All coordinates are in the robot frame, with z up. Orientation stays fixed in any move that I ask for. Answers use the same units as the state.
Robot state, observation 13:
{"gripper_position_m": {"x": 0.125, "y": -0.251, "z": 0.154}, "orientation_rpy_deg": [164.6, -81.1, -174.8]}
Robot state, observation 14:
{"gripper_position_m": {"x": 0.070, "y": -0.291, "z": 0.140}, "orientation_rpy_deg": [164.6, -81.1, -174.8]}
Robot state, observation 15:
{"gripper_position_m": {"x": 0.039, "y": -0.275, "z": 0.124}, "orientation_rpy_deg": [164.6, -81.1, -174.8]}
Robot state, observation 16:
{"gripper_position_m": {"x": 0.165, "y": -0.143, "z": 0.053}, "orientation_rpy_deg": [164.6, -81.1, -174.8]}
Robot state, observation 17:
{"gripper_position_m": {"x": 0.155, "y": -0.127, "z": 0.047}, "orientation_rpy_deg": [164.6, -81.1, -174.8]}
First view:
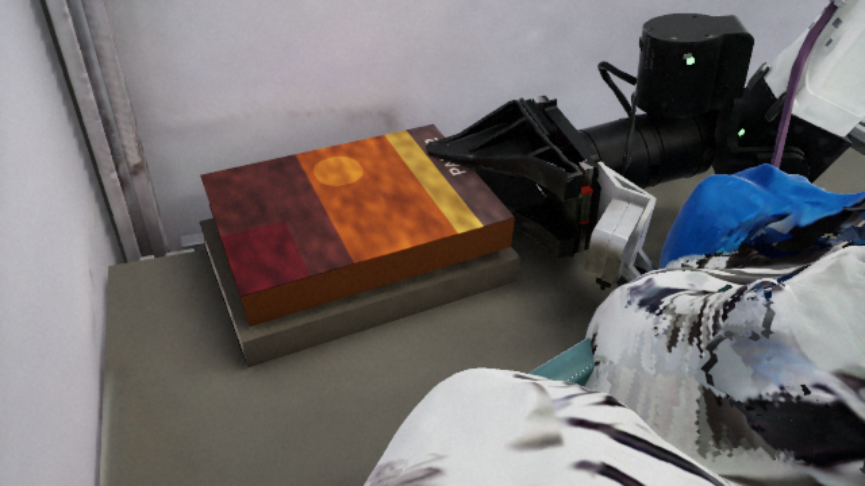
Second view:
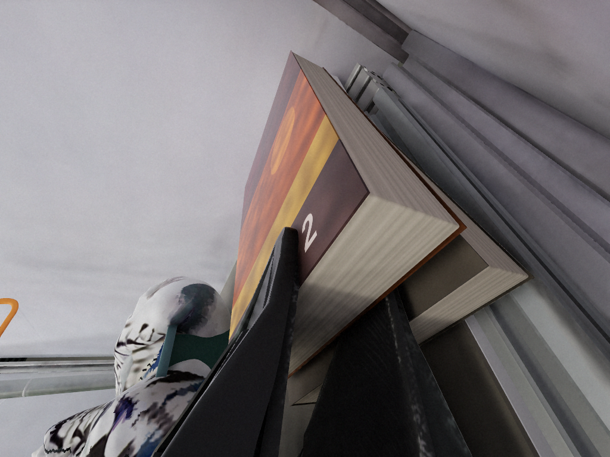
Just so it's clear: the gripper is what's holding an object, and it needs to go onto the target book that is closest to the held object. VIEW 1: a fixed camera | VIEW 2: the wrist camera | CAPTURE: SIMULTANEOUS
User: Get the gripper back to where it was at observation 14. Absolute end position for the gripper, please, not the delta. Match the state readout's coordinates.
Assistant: {"x": 0.070, "y": -0.291, "z": 0.140}

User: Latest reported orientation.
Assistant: [164.6, -81.1, -174.8]
